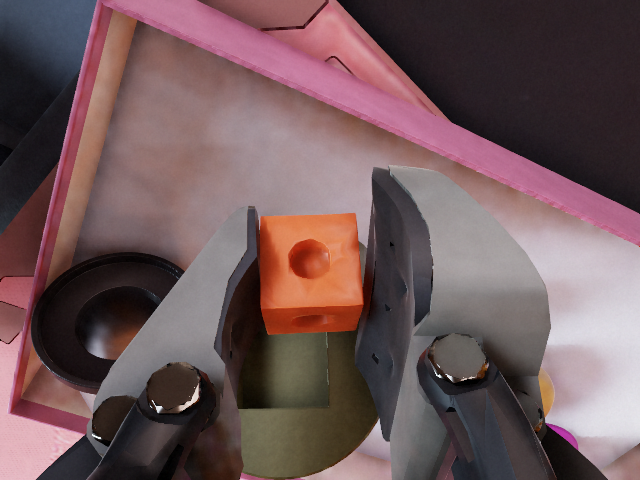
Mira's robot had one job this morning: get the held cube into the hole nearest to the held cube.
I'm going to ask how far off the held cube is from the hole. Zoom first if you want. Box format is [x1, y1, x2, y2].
[160, 160, 480, 480]
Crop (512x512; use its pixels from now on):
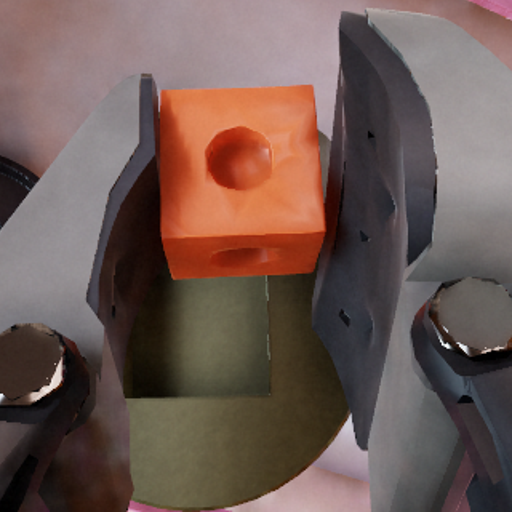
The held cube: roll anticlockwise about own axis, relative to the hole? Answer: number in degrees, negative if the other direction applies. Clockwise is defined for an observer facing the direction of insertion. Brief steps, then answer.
Across its leading end, its midline runs from (170, 212) to (308, 206)
Matched to the hole, that would run from (170, 210) to (308, 208)
So it's rolled about 2° anticlockwise
So: 2
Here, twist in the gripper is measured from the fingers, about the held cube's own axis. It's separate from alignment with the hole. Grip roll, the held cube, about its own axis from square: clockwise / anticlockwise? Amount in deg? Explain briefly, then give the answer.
Across its leading end, its midline runs from (170, 212) to (308, 206)
Square in the fingers, that would run from (170, 210) to (308, 207)
So it's rolled about 1° anticlockwise
So: anticlockwise, 1°
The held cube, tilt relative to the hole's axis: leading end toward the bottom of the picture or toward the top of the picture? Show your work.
Leading end at (239, 209)
10 mm back along its center line: (240, 185)
If it were straight, that would be at (238, 191)
The difference has a component of 6.1 px toward the top of the picture
At about 7.27 px/mm, that's 6.1 / 7.27 = 0.8 mm
Its tail end leans asin(0.8 / 10) = 5° that way, so its leading end points toward the bottom of the picture
So: down
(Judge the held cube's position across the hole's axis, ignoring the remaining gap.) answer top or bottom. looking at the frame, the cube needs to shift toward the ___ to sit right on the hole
bottom
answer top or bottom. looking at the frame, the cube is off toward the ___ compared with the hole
top
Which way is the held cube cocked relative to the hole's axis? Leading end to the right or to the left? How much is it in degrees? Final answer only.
left, 1°
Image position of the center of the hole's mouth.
(196, 321)
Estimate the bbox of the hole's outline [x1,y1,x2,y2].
[121, 247, 270, 399]
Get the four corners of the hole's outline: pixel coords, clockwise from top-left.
(125, 250), (266, 247), (270, 395), (121, 399)
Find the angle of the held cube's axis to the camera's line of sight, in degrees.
19°
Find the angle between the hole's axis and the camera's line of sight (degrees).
8°
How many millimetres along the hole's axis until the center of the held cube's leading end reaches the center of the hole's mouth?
Unclear when looking along the axis: about 17 to 32 mm. A side view would help.
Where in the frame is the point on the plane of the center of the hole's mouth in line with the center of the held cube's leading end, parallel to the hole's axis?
(242, 240)
